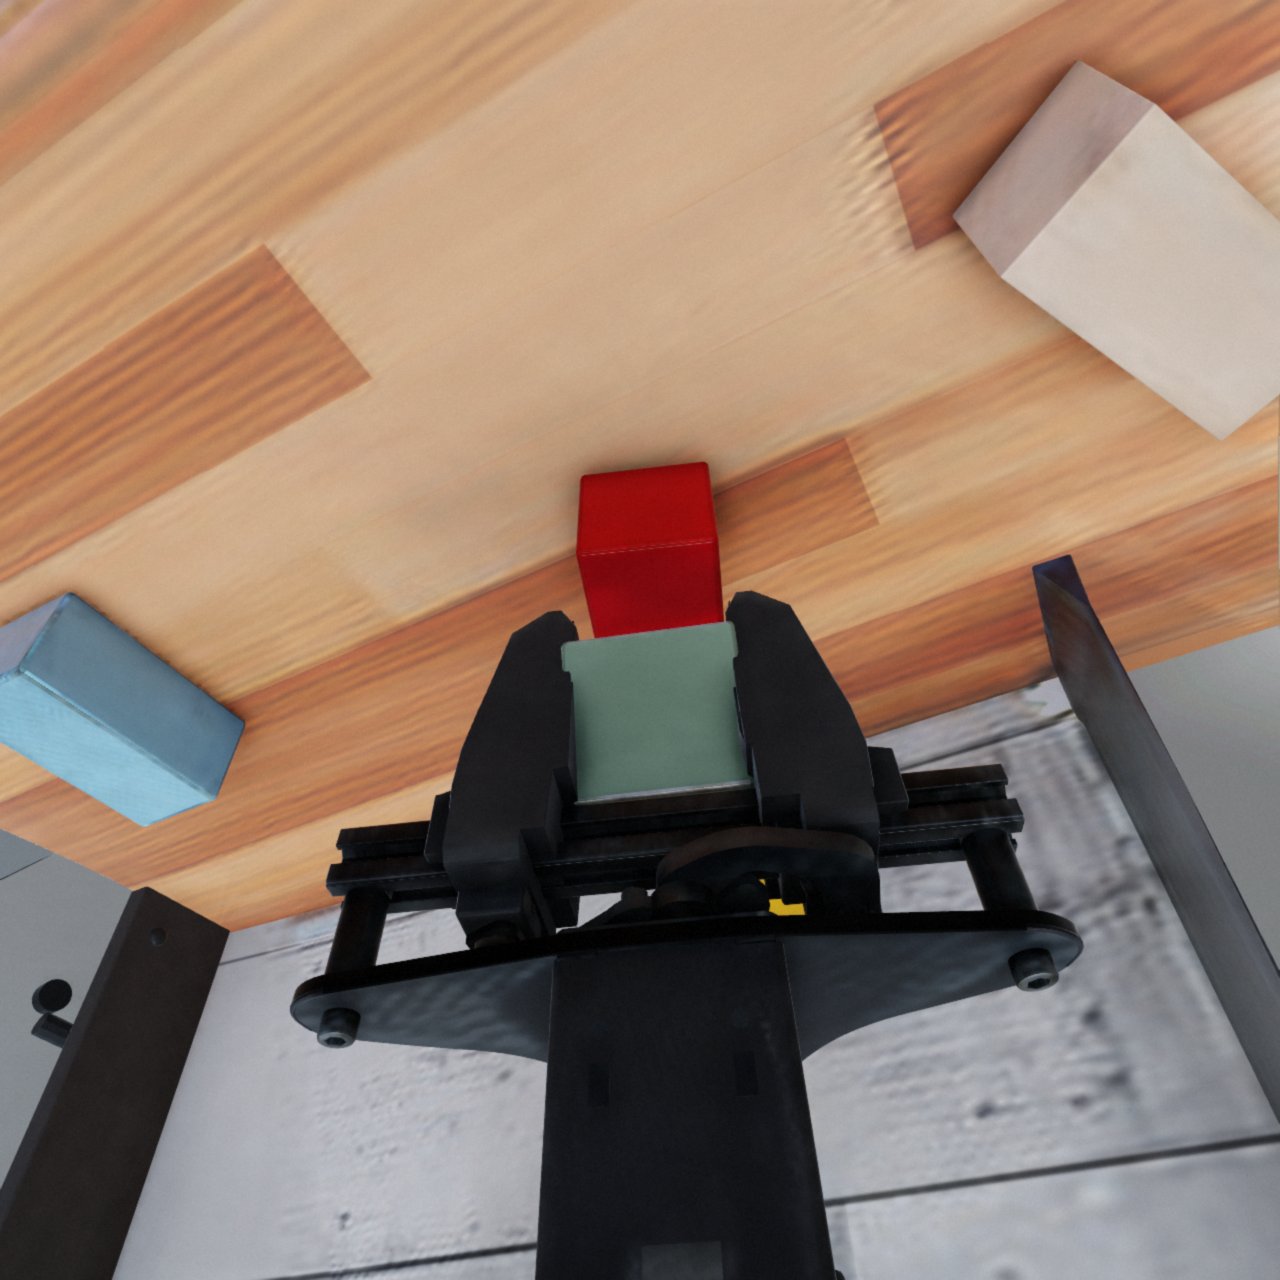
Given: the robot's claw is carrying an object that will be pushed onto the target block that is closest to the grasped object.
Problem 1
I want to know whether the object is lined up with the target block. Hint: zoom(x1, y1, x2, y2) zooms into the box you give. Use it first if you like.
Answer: zoom(370, 200, 1030, 860)
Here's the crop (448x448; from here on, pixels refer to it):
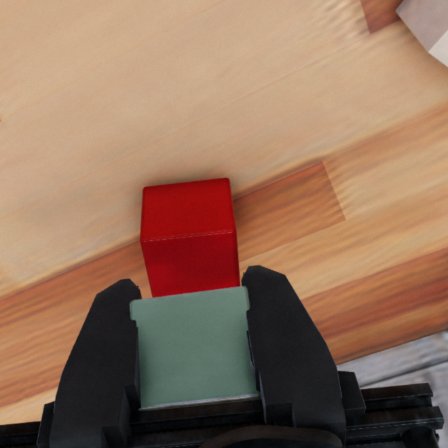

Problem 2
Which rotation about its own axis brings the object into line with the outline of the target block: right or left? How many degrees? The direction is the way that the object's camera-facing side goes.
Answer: Right, 2 degrees

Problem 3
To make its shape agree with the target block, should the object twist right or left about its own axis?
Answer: Right

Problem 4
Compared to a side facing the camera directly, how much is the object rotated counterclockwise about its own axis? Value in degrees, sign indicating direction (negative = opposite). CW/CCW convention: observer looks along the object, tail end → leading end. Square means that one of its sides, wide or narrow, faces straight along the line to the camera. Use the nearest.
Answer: +4

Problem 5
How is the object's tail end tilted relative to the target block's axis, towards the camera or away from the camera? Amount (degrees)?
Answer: Away, 18 degrees

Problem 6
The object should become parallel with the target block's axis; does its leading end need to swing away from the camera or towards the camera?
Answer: Away

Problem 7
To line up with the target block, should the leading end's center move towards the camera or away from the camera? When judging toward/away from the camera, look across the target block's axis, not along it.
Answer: Away

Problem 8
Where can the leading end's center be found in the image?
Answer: x=194, y=317

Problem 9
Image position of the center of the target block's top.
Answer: x=192, y=270

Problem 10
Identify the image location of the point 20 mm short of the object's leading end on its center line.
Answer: x=201, y=388

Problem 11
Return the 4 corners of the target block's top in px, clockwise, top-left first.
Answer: x=138, y=240, x=236, y=229, x=241, y=298, x=153, y=307

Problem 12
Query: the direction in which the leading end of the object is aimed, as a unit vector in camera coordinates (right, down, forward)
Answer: [-0.07, -0.88, 0.47]

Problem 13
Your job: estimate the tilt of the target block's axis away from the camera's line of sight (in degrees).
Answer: 42 degrees

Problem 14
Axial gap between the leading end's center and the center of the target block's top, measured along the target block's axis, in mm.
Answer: 32.6 mm

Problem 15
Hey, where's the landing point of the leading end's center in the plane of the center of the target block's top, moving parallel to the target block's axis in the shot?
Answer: x=190, y=240

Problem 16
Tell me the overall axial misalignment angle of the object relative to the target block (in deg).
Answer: 18 degrees
